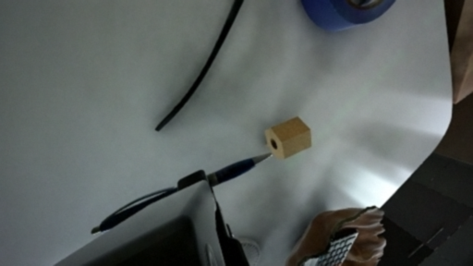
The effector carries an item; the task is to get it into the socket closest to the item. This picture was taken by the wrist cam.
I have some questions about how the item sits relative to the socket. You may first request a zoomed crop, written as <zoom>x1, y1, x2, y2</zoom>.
<zoom>220, 100, 320, 200</zoom>
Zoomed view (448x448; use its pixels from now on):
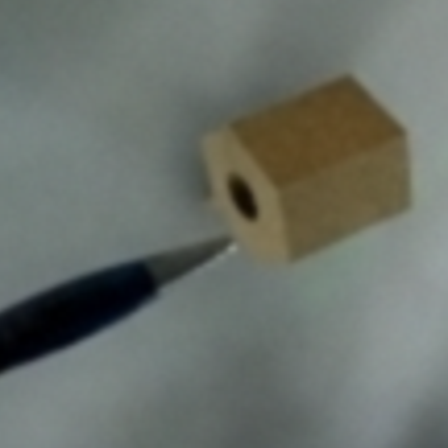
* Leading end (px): [231, 242]
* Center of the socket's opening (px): [241, 196]
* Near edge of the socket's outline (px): [251, 191]
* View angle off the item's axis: 69 degrees
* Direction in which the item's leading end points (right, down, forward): [0.92, -0.34, 0.20]
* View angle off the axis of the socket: 69 degrees
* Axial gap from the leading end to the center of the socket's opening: 0.7 cm
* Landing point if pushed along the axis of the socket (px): [262, 228]
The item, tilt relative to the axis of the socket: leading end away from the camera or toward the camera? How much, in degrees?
Away, 2 degrees
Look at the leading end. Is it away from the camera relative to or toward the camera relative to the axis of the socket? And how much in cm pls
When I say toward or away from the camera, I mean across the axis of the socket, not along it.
Unclear from this view: probably between 0.9 cm toward and 0.1 cm away. A closer look or another angle would help.
